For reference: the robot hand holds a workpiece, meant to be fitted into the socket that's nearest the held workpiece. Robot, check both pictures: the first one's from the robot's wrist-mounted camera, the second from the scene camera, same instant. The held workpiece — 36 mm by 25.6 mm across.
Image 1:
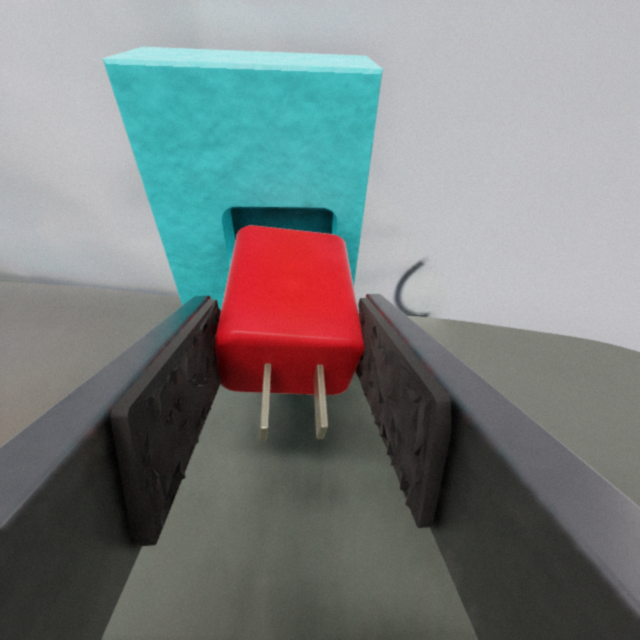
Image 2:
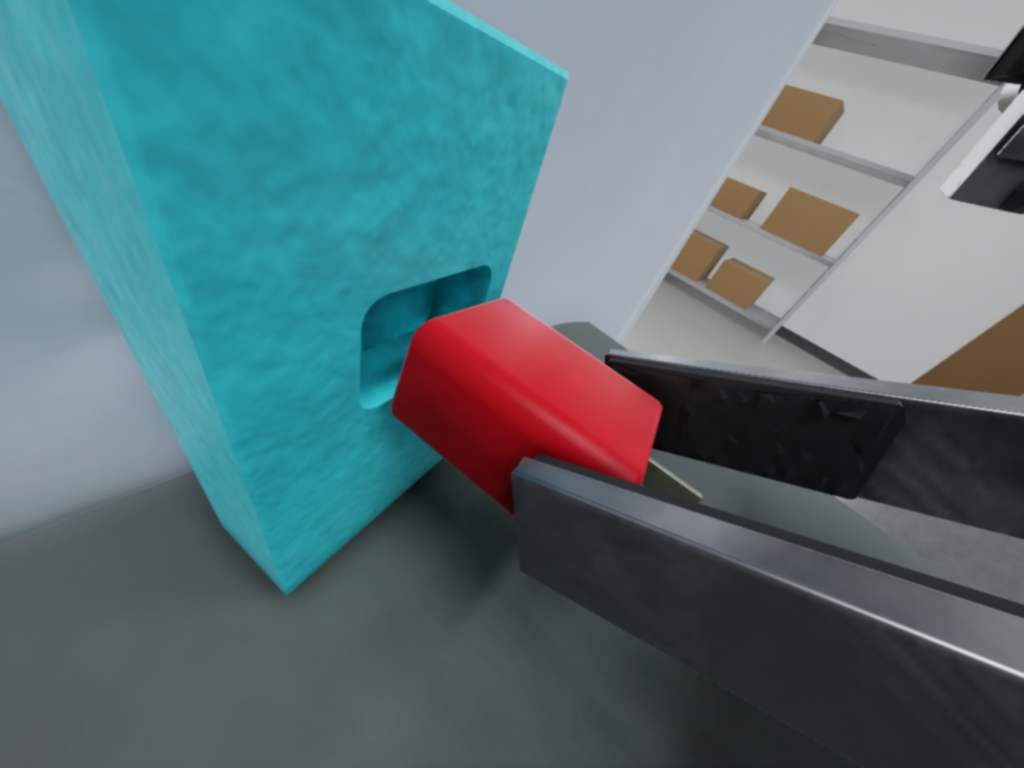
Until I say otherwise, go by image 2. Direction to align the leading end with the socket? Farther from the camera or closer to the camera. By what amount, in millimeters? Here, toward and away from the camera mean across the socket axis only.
Closer, 4 mm
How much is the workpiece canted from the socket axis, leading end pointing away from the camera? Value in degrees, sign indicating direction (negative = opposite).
-3
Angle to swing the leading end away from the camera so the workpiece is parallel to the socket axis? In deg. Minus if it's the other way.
3
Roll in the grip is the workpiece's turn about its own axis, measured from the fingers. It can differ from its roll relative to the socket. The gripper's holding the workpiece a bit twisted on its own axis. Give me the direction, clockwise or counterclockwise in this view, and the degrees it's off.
Clockwise, 7°
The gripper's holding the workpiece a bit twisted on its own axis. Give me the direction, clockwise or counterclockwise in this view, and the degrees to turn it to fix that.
Counterclockwise, 7°
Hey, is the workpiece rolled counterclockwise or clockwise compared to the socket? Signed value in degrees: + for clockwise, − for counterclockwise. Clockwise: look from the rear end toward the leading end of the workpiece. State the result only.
7
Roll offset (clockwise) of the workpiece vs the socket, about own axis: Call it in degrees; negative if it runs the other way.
7
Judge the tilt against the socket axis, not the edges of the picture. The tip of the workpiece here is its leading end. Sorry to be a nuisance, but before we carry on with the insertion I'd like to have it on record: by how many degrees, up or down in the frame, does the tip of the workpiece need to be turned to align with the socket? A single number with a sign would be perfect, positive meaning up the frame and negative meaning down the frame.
-2°
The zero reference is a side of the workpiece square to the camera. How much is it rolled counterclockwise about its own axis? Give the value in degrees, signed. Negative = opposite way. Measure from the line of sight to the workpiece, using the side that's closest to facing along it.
36
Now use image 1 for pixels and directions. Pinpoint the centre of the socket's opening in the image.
(281, 245)
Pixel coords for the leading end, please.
(290, 259)
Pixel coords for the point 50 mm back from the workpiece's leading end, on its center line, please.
(288, 382)
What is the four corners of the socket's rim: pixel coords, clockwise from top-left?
(218, 206), (338, 207), (333, 277), (231, 277)
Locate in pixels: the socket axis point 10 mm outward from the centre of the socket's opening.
(280, 261)
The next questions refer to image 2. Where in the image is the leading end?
(452, 349)
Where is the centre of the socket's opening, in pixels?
(432, 334)
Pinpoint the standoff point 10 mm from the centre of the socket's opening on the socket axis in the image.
(466, 357)
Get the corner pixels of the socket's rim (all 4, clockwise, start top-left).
(361, 301), (496, 261), (470, 351), (359, 417)
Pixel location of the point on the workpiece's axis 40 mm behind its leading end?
(594, 456)
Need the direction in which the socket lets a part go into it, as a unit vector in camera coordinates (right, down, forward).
[-0.80, -0.54, 0.25]
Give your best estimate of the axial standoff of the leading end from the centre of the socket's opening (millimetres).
4 mm
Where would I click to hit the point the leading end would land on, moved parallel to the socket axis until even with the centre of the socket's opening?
(439, 340)
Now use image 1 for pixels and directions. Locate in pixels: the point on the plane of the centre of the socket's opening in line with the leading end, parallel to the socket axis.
(290, 253)
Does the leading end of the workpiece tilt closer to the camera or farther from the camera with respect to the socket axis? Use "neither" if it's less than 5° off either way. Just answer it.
neither
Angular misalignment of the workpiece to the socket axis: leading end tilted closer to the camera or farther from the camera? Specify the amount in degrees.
Closer, 4°
